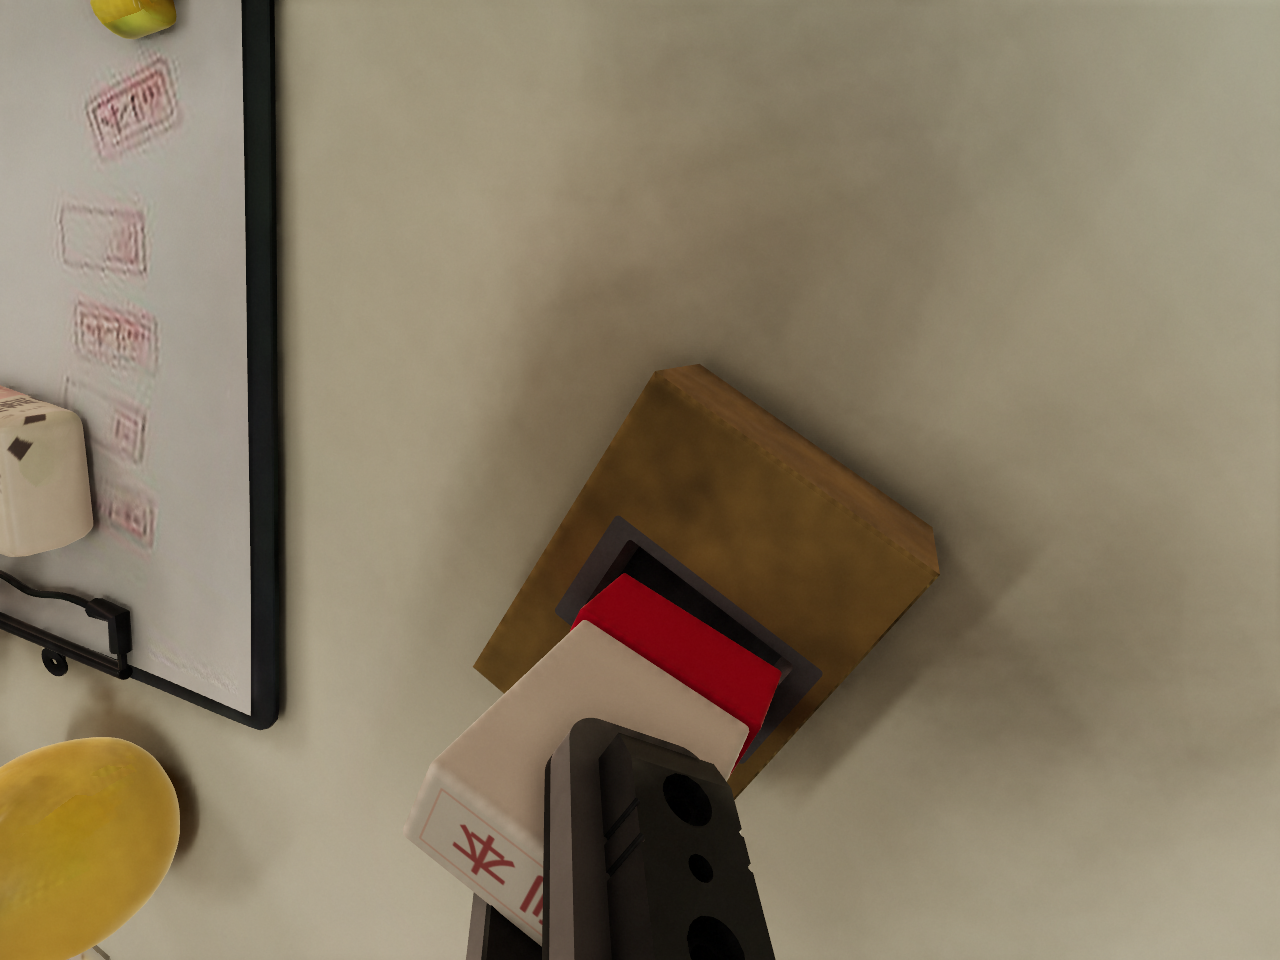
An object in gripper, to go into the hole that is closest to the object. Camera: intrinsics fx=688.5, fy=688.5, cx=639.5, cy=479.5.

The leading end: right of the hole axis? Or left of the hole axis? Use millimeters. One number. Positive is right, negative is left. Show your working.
Leading end at (682, 653), hole at (679, 640)
Gap along the axis ≈ 4.8 mm
Pushed straight in, it lands at (688, 644)
Its miss has a component of 9.0 px right
Scale that way ≈ 4.62 px/mm
Offset = 9.0 / 4.62 = 1.9 mm
Final answer: 1.9
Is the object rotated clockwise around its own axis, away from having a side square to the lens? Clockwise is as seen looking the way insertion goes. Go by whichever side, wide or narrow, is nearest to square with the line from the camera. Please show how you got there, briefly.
Across its leading end, its midline runs from (607, 605) to (761, 705)
Square to the camera, that would run from (610, 599) to (757, 711)
So it's rolled about 5° counterclockwise
Final answer: No
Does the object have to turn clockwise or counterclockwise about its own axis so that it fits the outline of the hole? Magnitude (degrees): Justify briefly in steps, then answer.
Across its leading end, its midline runs from (607, 605) to (761, 705)
Matched to the hole, that would run from (612, 597) to (755, 713)
So it's rolled about 7° counterclockwise
Final answer: Clockwise, 7°
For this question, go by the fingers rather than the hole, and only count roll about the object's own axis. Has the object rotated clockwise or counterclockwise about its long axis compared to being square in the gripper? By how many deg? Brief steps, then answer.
Across its leading end, its midline runs from (607, 605) to (761, 705)
Square in the fingers, that would run from (612, 596) to (755, 713)
So it's rolled about 8° counterclockwise
Final answer: Counterclockwise, 8°
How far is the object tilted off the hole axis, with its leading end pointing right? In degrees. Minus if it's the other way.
1
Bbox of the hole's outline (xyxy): [576, 538, 795, 741]
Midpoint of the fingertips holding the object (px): (595, 844)
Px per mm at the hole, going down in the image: 4.4
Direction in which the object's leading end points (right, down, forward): [0.36, -0.20, 0.91]
